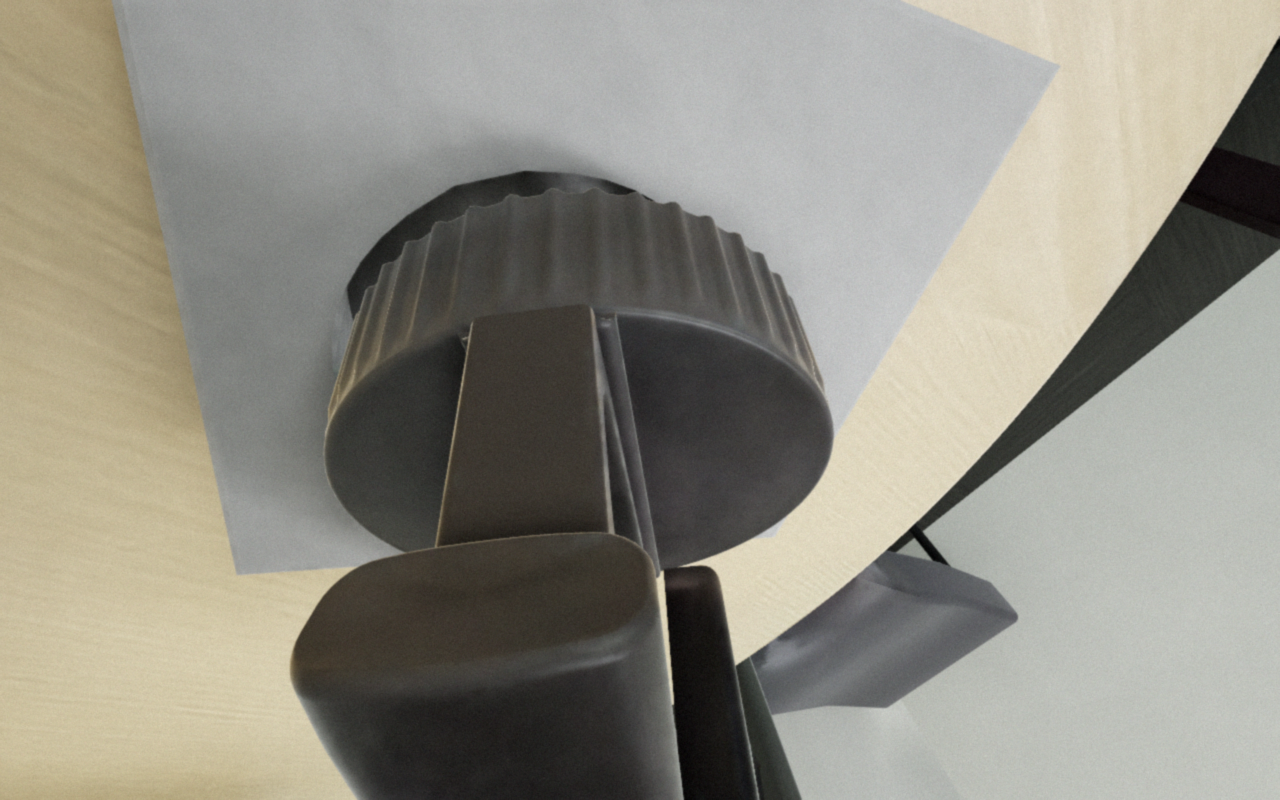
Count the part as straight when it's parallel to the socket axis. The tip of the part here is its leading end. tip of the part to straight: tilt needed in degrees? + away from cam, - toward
+10°

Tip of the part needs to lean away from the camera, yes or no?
Yes

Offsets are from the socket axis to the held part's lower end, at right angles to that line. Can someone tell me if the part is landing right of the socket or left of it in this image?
It's landing right of it.

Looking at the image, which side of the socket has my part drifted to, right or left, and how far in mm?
Right, 6 mm

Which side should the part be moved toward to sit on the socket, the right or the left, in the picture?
left

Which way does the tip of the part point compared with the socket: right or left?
Right

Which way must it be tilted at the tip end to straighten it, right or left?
left

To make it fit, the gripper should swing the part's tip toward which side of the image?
Left

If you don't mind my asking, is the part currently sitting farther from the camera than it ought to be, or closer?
closer

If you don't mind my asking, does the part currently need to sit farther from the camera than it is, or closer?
farther

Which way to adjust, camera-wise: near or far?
Far.
